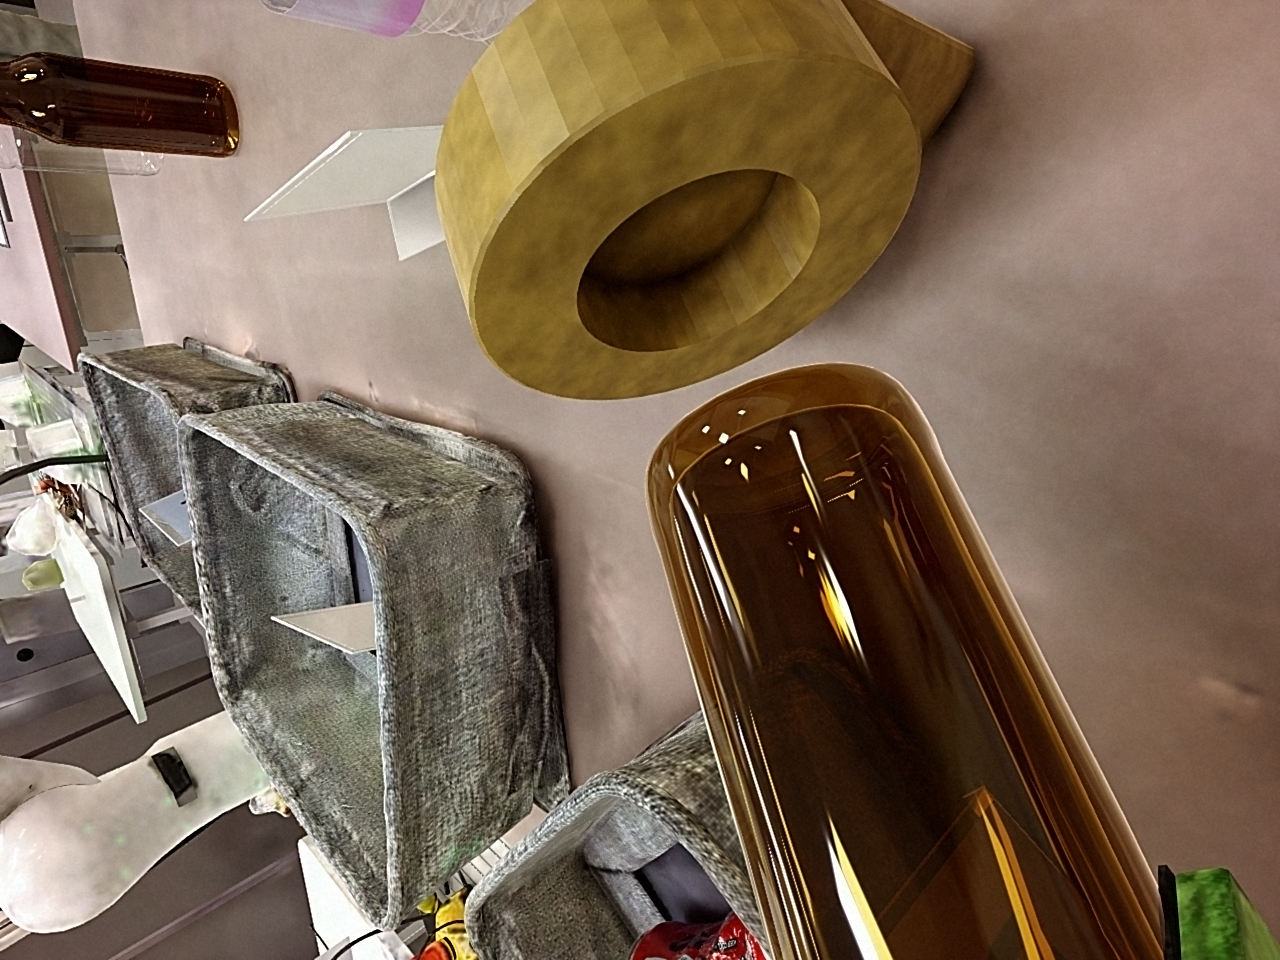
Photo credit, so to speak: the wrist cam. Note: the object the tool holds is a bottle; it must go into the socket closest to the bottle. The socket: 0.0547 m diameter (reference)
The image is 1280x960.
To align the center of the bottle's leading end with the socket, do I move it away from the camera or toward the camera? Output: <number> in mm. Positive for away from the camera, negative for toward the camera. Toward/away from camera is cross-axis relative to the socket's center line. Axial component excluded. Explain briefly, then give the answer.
Leading end at (768, 435), socket at (699, 274)
Gap along the axis ≈ 39.7 mm
Pushed straight in, it lands at (696, 276)
Its miss has a component of 0.8 px away from the camera
Scale that way ≈ 2.67 px/mm
Offset = 0.8 / 2.67 = 0.3 mm
Final answer: -0.3
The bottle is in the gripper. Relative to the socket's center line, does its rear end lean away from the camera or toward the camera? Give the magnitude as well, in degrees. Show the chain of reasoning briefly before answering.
If it were straight, the bottle would be seen about 70° from end-on
It's seen about 64° from end-on
Its rear end leans 70 - 64 = 6° toward the camera, so its leading end points away from the camera
Final answer: Toward, 6°
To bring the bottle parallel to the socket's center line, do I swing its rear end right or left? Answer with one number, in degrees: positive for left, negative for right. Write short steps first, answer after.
Leading end at (768, 435)
50 mm back along its center line: (865, 693)
If it were straight, that would be at (883, 688)
The difference has a component of 17.6 px left
At about 6.13 px/mm, that's 17.6 / 6.13 = 2.9 mm
Its rear end leans asin(2.9 / 50) = 3° that way, so its leading end points right
Final answer: -3
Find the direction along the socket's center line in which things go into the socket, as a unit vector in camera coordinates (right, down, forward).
[-0.32, -0.88, 0.35]
